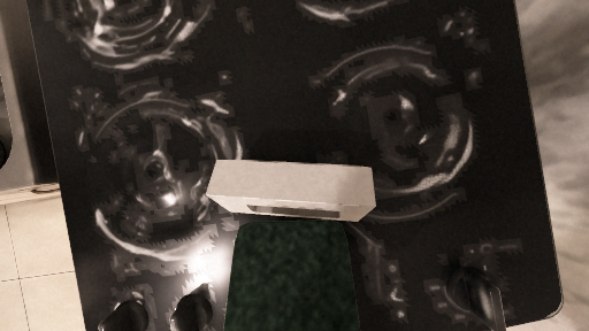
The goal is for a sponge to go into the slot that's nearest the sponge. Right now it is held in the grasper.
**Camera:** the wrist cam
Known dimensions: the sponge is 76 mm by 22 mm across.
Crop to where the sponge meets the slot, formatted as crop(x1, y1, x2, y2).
crop(190, 101, 420, 331)
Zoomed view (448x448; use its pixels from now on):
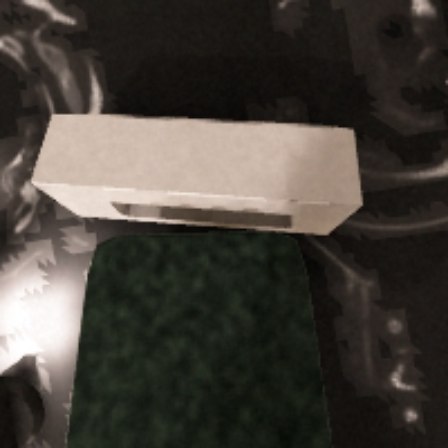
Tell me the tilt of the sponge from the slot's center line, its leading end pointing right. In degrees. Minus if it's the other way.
-6
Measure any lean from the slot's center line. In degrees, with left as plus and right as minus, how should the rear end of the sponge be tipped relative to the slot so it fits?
+6°
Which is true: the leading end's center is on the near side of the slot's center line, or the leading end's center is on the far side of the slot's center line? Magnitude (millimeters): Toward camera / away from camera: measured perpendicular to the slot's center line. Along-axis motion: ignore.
Hard to tell from this view: probably between 25.0 mm to the near side and 8.0 mm to the near side. I'd look again from closer, or from another side.
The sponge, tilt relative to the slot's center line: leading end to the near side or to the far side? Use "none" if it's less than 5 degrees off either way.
none
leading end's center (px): [197, 236]
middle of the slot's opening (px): [204, 215]
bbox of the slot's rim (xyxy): [108, 201, 301, 228]
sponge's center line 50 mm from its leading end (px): [198, 398]
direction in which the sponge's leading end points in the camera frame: [-0.02, -0.88, 0.48]
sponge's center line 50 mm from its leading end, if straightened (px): [182, 397]
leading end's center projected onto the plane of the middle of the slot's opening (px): [199, 208]
